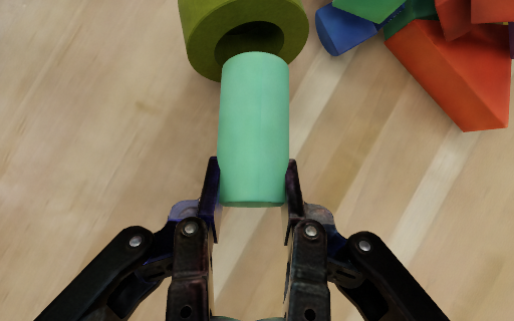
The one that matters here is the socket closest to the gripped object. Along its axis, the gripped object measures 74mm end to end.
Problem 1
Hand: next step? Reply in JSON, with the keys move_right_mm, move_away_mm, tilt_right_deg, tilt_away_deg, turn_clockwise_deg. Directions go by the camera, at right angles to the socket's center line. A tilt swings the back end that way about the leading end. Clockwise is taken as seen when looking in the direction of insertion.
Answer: {"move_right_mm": -0.1, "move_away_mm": -3.0, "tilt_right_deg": 14, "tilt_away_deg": 0, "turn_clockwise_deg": 0}
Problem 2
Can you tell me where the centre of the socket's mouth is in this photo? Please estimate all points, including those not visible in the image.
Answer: (249, 49)
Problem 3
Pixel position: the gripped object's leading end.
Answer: (255, 71)
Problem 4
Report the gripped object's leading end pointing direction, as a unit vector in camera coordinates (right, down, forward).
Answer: [0.02, -0.97, 0.24]
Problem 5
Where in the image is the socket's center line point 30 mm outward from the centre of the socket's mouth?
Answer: (261, 96)
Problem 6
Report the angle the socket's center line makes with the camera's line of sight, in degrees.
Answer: 52.5
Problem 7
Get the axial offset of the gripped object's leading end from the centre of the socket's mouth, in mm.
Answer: 12.5
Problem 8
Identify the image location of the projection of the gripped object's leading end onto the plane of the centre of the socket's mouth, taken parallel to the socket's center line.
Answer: (250, 52)
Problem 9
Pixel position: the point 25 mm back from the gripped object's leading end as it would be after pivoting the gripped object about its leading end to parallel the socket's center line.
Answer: (265, 111)
